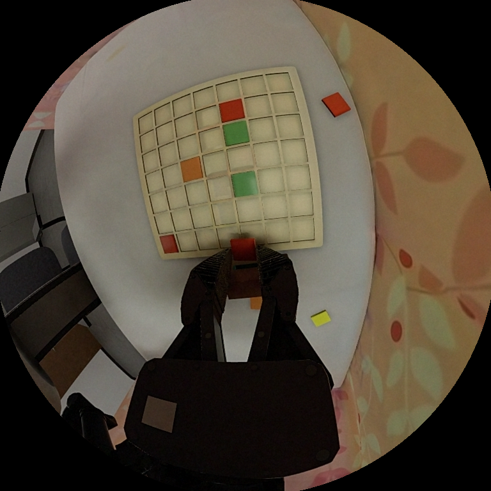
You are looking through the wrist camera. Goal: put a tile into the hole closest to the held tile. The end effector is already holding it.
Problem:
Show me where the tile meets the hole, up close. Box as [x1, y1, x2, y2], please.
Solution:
[200, 210, 300, 310]
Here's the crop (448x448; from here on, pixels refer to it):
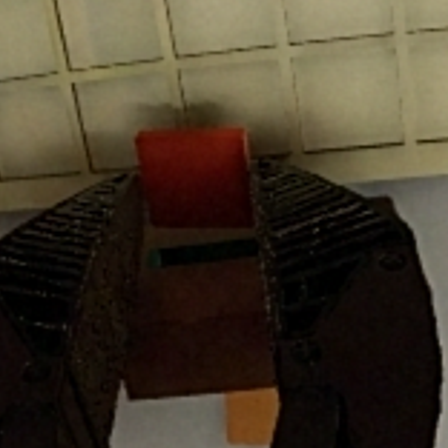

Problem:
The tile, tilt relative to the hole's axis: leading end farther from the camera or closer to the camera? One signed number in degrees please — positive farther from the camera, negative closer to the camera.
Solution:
10

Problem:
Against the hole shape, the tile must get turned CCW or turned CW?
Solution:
CCW

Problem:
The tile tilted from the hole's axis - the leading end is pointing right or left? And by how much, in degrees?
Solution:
0°

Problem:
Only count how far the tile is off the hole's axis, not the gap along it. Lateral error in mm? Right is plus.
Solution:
-2.5 mm

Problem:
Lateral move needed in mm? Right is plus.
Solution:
2.5 mm

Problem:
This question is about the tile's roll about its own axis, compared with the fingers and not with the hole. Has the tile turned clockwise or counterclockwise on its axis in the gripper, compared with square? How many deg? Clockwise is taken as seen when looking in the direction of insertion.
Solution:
clockwise, 10°

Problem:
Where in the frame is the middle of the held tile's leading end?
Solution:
(204, 223)

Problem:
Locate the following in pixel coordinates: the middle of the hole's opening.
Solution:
(219, 251)

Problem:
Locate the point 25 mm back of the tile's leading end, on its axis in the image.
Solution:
(189, 133)

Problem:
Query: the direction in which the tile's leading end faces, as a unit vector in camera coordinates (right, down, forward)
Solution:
[0.14, 0.85, 0.51]

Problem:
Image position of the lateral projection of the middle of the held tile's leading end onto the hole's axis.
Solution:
(214, 222)

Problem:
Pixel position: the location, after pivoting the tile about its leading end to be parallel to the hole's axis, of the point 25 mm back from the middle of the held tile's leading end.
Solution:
(187, 126)

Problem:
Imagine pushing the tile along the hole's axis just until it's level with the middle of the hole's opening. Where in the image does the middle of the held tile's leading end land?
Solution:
(209, 251)
